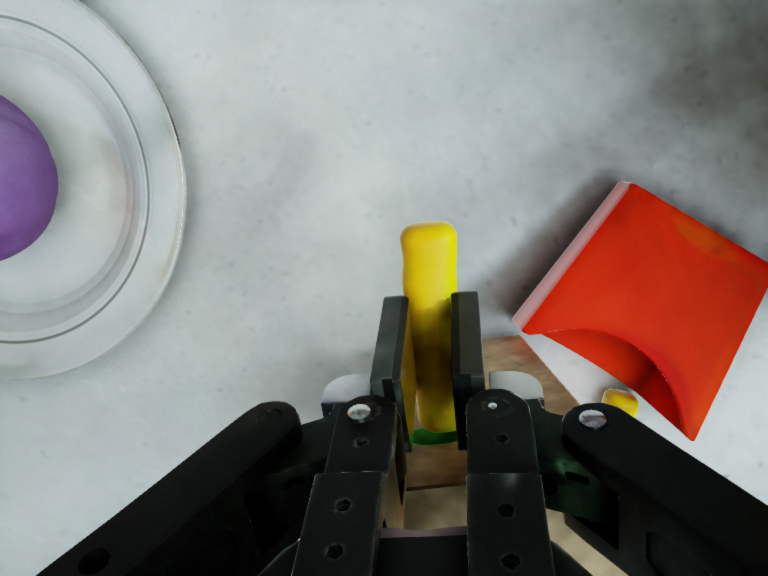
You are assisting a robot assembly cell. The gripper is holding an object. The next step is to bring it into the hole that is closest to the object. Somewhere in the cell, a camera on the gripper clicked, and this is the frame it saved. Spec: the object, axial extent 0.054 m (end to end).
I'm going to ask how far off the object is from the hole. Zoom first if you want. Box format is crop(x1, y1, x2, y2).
crop(360, 230, 620, 490)
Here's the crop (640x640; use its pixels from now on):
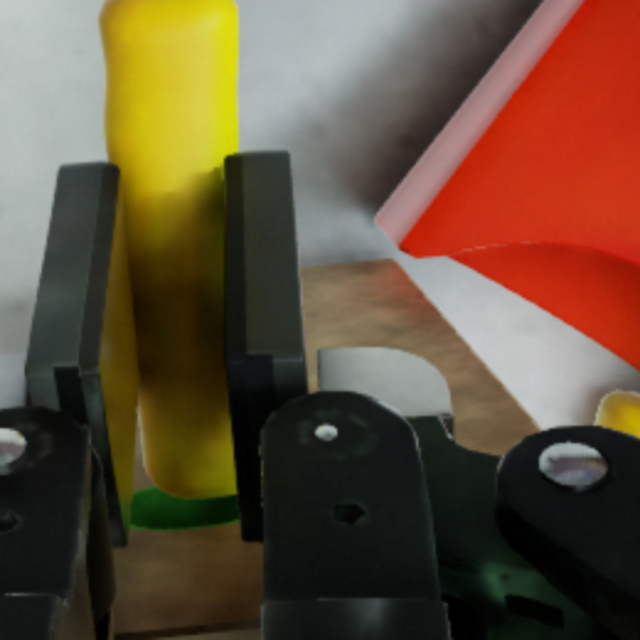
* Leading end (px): (209, 484)
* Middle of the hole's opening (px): (190, 504)
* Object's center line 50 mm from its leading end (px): (168, 24)
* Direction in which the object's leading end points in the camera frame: [0.10, 0.97, 0.22]
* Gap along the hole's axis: 2 mm
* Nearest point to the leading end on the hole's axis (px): (188, 484)
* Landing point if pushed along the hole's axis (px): (211, 504)

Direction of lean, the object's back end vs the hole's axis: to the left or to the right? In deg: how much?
0 degrees

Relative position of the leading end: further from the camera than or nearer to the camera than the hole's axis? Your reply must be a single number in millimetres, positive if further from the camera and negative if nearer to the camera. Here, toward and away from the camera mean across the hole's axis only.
-1

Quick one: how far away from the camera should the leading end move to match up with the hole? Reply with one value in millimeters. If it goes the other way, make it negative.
1

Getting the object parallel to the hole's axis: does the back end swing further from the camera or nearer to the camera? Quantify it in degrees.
Further, 3 degrees

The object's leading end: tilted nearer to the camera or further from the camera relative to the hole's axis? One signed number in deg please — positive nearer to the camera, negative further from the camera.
-3
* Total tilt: 3 degrees
